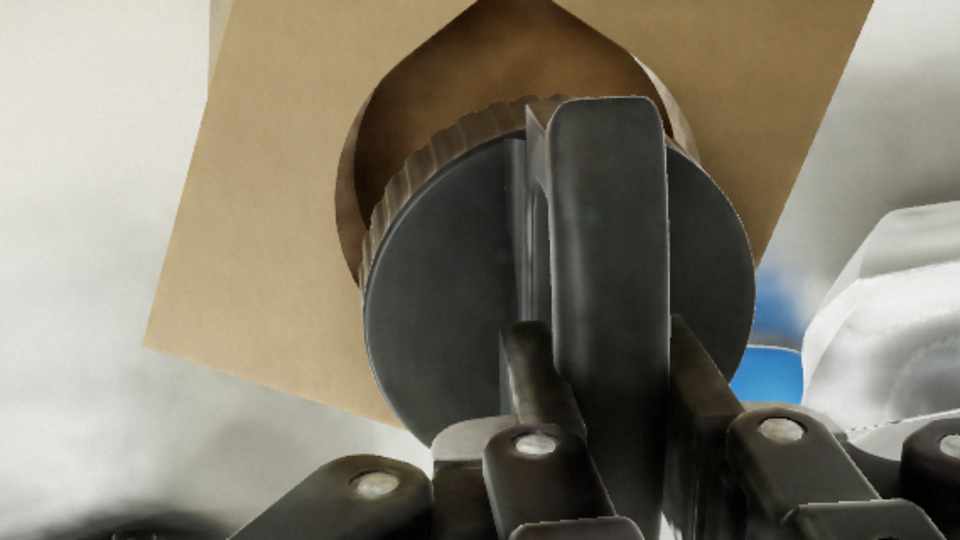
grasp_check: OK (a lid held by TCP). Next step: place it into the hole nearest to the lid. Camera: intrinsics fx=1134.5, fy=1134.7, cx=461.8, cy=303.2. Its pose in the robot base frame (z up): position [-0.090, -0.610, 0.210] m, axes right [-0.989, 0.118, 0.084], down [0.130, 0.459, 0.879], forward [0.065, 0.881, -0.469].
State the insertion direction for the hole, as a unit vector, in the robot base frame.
[0.00, 0.70, -0.71]
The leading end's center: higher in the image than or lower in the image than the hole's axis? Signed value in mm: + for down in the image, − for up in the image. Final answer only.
10.5
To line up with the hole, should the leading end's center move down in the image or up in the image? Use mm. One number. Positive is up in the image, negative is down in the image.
10.5
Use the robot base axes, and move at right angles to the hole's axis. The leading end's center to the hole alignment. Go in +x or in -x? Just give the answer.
+x
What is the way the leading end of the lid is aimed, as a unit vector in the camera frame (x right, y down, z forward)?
[-0.09, -0.39, 0.92]
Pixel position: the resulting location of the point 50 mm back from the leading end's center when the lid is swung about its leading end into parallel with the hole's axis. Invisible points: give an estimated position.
(559, 371)
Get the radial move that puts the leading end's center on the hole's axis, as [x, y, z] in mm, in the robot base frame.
[3.2, -7.9, -7.7]
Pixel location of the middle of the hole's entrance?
(517, 206)
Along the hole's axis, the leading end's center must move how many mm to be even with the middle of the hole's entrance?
Unclear from nearly end-on: about 3 to 27 mm. A side view would settle it.
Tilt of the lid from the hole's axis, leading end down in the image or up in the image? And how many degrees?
up, 5°
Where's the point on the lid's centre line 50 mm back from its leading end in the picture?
(596, 399)
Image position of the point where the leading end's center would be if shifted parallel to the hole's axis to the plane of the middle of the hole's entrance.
(540, 258)
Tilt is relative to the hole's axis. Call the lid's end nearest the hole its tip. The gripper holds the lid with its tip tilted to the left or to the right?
The tip is tilted to the left.
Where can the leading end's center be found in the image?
(543, 274)
